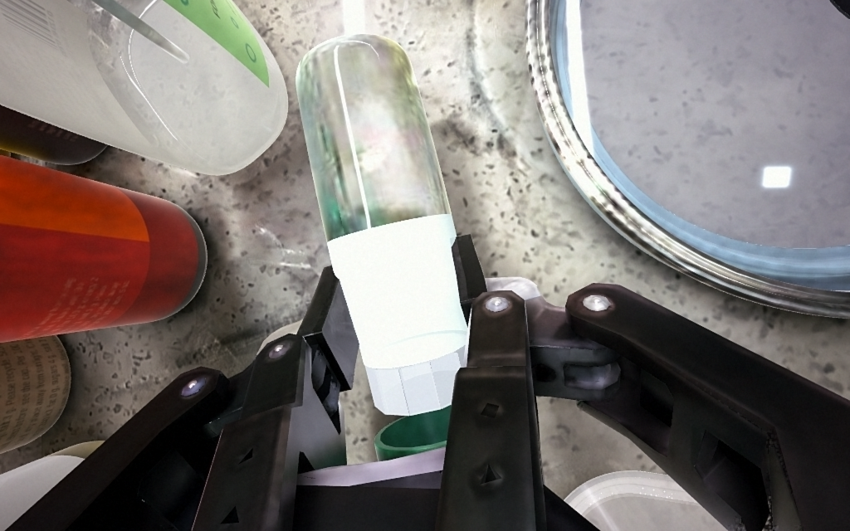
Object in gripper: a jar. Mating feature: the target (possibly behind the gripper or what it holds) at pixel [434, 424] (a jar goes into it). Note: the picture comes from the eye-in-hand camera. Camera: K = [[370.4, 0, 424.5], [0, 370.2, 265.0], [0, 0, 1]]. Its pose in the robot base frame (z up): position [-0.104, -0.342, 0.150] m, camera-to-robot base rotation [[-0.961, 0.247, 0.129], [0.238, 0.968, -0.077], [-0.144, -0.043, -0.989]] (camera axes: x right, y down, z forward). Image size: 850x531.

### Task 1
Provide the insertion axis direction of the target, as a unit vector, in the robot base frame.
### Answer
[0.00, 1.00, 0.04]
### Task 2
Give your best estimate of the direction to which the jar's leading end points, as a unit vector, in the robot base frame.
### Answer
[0.02, 0.99, -0.11]
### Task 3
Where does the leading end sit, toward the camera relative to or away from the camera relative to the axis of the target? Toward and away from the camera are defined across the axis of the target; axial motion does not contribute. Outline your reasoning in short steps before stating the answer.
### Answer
Leading end at (427, 389), target at (434, 424)
Gap along the axis ≈ 12.5 mm
Pushed straight in, it lands at (436, 426)
Its miss has a component of 3.2 px toward the camera
Scale that way ≈ 0.92 px/mm
Offset = 3.2 / 0.92 = 3.5 mm
=> Toward
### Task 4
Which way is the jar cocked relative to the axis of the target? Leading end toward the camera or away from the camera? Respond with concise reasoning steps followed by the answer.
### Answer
If it were straight, the jar would be seen about 78° from end-on
It's seen about 70° from end-on
Its tail end leans 78 - 70 = 8° toward the camera, so its leading end points away from the camera
=> Away
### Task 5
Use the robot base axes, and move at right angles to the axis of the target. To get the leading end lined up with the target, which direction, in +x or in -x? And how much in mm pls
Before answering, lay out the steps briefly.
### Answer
Move right ≈ -0.5 mm, along [-0.98, 0.01, -0.20]
Move away from the camera ≈ 3.4 mm, along [0.20, 0.03, -0.98]
x: -0.5 × -0.98 + 3.4 × 0.2 = 1.2 mm
=> +x, 1.2 mm
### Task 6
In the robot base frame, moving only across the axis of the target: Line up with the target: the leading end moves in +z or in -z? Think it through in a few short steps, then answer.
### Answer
Move right ≈ -0.5 mm, along [-0.98, 0.01, -0.20]
Move away from the camera ≈ 3.4 mm, along [0.20, 0.03, -0.98]
z: -0.5 × -0.2 + 3.4 × -0.98 = -3.2 mm
=> -z
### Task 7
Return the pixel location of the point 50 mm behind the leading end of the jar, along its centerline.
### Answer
(392, 245)
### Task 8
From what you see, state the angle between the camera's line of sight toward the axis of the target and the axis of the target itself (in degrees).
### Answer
74°
